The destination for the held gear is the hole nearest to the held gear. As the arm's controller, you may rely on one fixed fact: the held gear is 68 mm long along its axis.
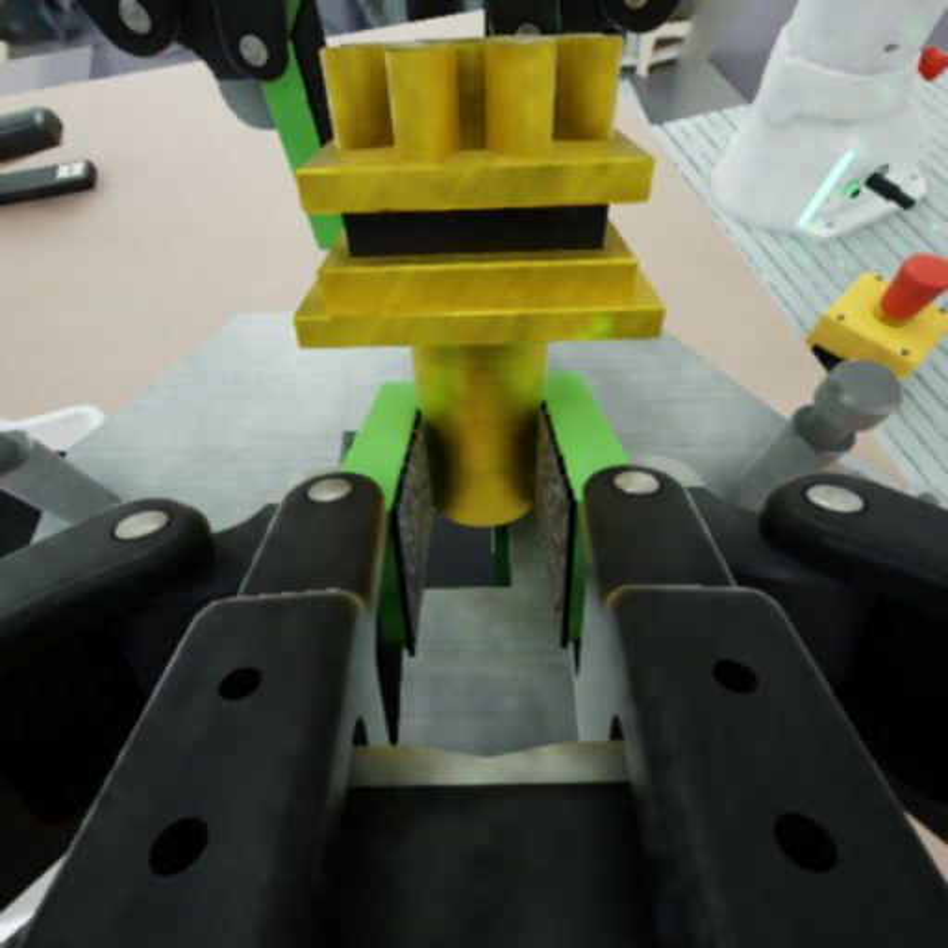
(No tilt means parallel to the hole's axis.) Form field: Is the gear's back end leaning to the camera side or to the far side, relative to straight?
The back end leans 21° to the far side.
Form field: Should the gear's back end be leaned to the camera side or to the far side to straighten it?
The back end should be leaned 21° to the camera side.
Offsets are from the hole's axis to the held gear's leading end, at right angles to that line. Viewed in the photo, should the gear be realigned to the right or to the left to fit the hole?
Left
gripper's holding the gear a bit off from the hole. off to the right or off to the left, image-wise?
to the right
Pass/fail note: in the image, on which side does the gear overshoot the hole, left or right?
Right
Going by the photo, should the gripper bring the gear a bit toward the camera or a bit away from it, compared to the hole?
A bit away from the camera, 2.6 mm.
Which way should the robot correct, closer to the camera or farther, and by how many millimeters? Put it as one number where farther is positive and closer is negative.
+2.6 mm
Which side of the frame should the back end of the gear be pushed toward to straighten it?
Left
